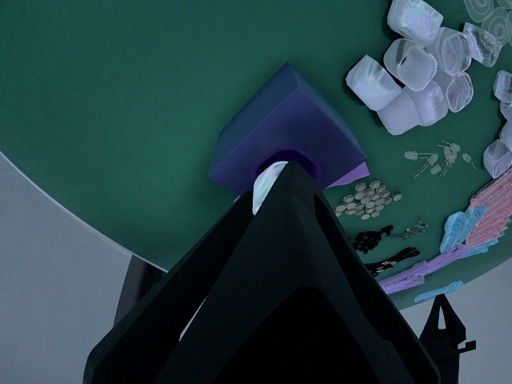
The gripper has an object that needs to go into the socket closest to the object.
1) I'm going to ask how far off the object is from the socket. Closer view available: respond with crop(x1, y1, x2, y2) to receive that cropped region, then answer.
crop(220, 130, 350, 260)
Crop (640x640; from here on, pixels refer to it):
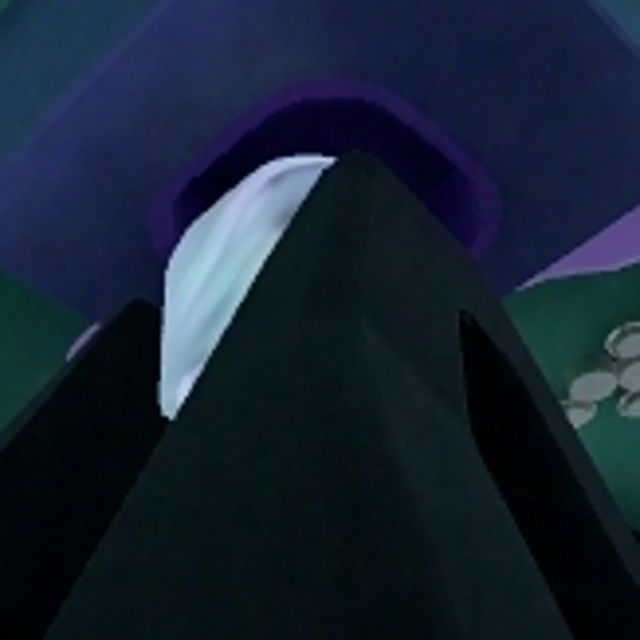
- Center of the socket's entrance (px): [327, 224]
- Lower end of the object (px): [301, 239]
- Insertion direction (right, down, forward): [0.02, -0.73, 0.68]
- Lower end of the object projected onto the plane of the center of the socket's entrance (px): [300, 228]

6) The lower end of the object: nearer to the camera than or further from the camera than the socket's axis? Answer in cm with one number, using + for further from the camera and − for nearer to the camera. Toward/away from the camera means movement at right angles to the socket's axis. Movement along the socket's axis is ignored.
0.0

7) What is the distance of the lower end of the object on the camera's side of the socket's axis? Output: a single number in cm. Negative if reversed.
0.0

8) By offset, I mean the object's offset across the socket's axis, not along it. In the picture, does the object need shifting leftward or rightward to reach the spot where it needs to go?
It needs shifting rightward.

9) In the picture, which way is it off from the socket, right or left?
left
